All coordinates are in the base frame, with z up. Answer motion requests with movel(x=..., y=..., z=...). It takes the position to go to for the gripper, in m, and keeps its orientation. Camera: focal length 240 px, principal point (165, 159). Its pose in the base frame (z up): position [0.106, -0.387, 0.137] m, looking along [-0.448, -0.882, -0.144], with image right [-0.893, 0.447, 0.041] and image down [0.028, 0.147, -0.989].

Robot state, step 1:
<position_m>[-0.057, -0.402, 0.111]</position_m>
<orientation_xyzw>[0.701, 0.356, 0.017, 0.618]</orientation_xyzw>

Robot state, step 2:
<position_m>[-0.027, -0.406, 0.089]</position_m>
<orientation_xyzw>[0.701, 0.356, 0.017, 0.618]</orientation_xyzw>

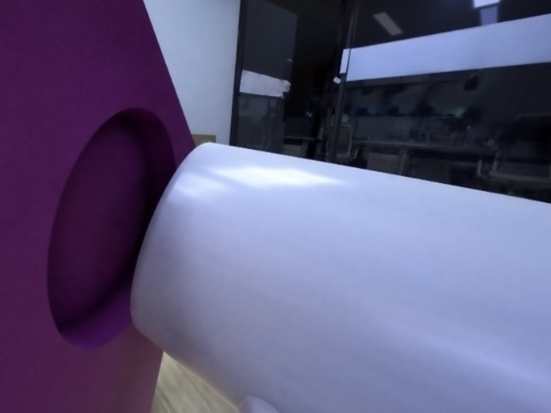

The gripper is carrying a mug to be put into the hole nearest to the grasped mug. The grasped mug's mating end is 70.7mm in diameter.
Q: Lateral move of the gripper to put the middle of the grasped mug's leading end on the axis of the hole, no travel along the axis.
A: movel(x=-0.015, y=-0.395, z=0.097)

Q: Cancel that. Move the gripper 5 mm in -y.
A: movel(x=-0.027, y=-0.411, z=0.089)
